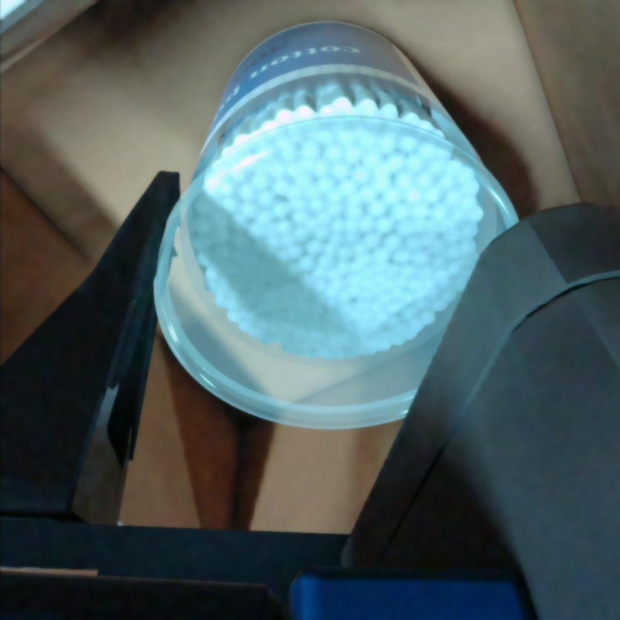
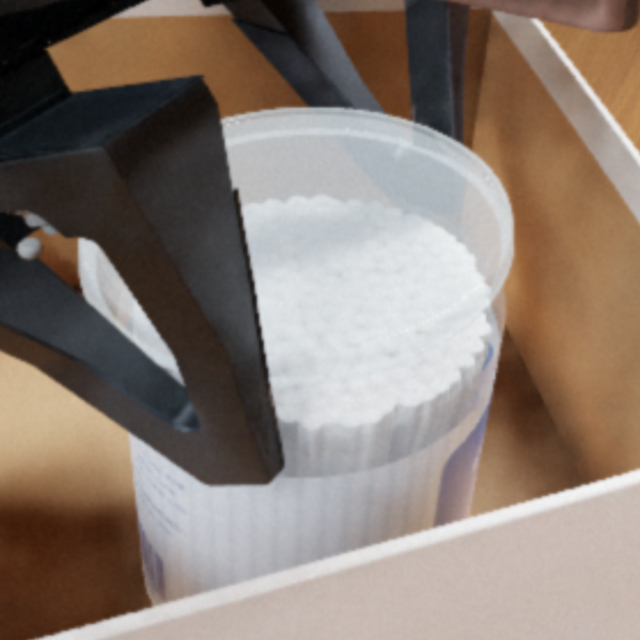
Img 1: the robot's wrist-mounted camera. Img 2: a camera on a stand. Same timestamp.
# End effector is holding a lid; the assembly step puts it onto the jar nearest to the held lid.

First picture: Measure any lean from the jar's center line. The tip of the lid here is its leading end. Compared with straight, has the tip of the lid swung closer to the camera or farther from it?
closer
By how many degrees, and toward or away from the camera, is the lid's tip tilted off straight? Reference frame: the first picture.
4 degrees, toward the camera.
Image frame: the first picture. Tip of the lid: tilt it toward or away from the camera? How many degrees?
Away, 4°
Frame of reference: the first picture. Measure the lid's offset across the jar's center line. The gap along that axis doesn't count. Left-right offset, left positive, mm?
0.9 mm
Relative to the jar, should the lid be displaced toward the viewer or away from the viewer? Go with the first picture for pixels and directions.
Toward the viewer
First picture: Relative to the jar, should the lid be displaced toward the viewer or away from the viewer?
Toward the viewer
